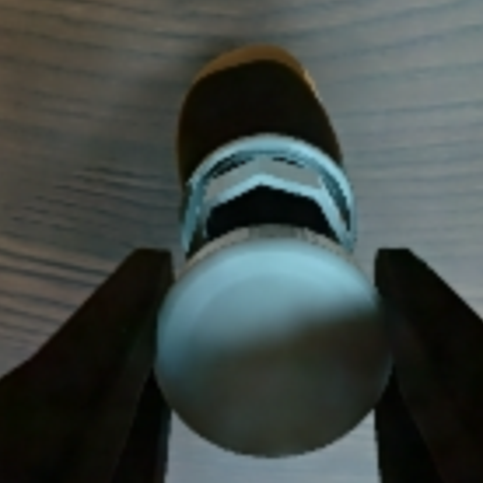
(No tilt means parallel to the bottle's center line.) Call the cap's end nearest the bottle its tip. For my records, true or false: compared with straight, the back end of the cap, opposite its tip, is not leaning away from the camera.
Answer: True

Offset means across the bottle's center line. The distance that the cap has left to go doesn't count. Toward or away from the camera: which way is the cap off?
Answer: Away from the camera

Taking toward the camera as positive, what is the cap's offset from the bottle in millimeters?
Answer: -8.5 mm

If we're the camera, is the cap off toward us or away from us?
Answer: away from us
